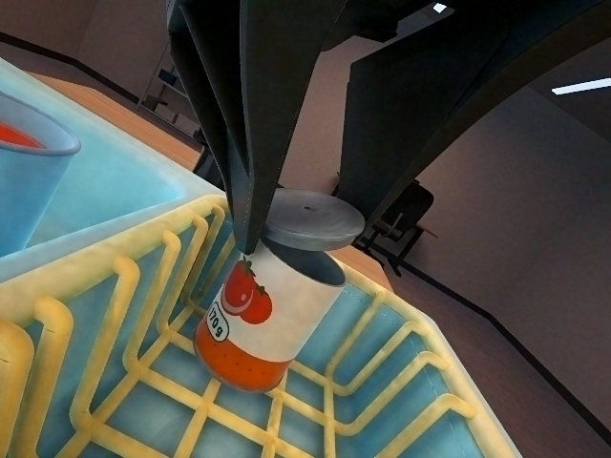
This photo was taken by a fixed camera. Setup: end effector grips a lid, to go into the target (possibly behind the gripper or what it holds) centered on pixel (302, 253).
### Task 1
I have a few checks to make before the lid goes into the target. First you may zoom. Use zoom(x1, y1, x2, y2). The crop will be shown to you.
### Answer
zoom(180, 160, 370, 350)
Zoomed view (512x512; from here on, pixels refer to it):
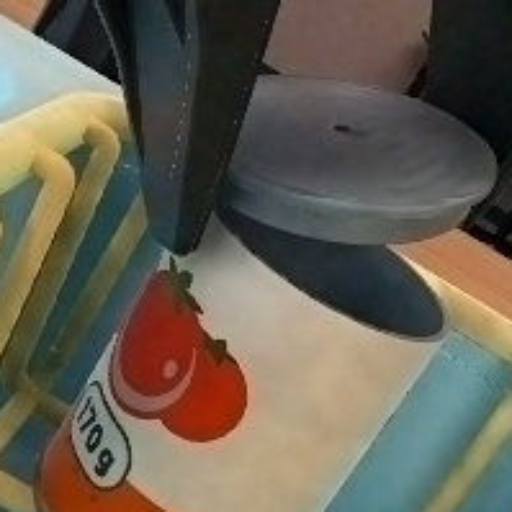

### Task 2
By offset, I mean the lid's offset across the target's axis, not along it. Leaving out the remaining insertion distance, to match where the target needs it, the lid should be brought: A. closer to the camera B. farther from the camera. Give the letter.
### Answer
B

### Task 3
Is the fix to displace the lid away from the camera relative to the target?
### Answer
Yes

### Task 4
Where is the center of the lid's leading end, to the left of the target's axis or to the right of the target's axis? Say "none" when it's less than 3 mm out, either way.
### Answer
Left

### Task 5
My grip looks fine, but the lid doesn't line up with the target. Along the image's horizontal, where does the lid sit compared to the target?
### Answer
To the left of it.

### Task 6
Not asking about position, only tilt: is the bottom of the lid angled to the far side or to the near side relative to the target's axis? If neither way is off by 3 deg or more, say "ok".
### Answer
Far side

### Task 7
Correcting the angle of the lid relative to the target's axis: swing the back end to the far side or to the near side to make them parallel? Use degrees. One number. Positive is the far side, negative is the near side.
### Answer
+14

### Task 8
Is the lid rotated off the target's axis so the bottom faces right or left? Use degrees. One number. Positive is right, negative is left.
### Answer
+19

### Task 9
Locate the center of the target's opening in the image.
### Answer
[329, 251]

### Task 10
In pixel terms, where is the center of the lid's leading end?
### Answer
[333, 174]

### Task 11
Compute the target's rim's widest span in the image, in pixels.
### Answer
271 px

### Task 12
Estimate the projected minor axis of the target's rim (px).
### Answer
80 px

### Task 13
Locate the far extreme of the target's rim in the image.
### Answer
[346, 221]

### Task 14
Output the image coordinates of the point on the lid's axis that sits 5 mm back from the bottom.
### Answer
[339, 144]

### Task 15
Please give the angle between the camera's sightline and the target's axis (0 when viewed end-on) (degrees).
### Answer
73 deg

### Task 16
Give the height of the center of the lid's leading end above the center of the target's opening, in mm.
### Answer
11.7 mm

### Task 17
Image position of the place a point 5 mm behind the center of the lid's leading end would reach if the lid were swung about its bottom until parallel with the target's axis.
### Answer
[351, 146]
